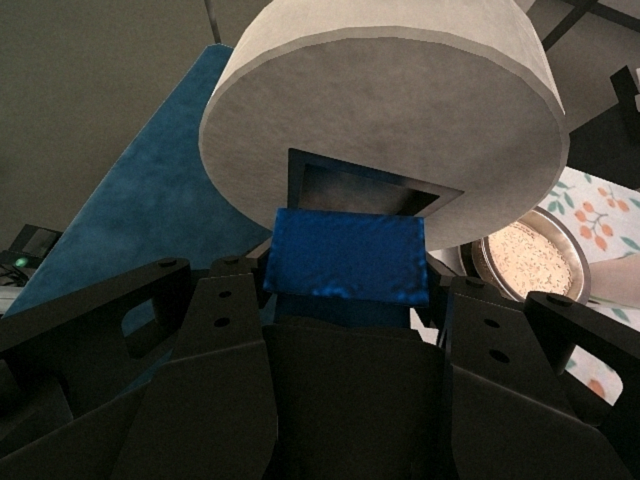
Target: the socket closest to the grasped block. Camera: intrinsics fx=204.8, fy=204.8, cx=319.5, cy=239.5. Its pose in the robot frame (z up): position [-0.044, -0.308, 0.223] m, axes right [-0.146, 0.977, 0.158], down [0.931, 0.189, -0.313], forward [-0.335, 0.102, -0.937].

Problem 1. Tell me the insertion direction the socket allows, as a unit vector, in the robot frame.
[-1.00, 0.02, 0.00]
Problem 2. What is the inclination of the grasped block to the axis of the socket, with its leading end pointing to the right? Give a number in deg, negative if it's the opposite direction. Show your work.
Leading end at [344, 237]
30 mm back along its center line: [340, 290]
If it were straight, that would be at [337, 289]
The difference has a component of 3.3 px to the right
At about 1.9 px/mm, that's 3.3 / 1.9 = 1.7 mm
Its rear end leans asin(1.7 / 30) = 3° that way, so its leading end points to the left
Answer: -3
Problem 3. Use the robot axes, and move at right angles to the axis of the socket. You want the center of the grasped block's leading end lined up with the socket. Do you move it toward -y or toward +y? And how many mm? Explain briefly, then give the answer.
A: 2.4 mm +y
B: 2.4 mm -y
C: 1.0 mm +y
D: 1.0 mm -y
Move to the right ≈ 2.8 mm, along [0.02, 0.97, 0.24]
Move further from the camera ≈ -1.4 mm, along [0.00, 0.24, -0.97]
y: 2.8 × 0.97 + -1.4 × 0.24 = 2.4 mm
Answer: A
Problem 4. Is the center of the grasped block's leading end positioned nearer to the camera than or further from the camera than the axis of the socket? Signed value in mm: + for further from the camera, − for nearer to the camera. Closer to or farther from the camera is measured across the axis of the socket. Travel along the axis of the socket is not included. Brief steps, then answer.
Leading end at [344, 237], socket at [352, 211]
Gap along the axis ≈ 16.1 mm
Pushed straight in, it lands at [347, 212]
Its miss has a component of 1.1 px further from the camera
Scale that way ≈ 0.81 px/mm
Offset = 1.1 / 0.81 = 1.4 mm
Answer: 1.4
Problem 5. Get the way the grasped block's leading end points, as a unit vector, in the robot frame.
[-1.00, -0.05, 0.01]
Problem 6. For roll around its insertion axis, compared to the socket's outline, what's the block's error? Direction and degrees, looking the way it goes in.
Counterclockwise 12°
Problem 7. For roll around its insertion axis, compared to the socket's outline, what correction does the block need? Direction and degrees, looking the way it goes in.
Clockwise 12°
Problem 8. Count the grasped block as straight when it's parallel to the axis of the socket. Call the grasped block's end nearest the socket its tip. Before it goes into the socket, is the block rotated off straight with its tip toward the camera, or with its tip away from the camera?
It's rotated with its tip toward the camera.
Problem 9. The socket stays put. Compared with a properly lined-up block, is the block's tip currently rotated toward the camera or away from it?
The tip is rotated 2° toward the camera.
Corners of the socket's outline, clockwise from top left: [303, 162], [441, 196], [380, 239], [296, 221]
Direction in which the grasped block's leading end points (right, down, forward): [0.10, -0.94, 0.32]
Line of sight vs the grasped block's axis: 70°
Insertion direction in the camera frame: [0.16, -0.93, 0.34]
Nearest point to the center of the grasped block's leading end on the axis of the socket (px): [349, 236]
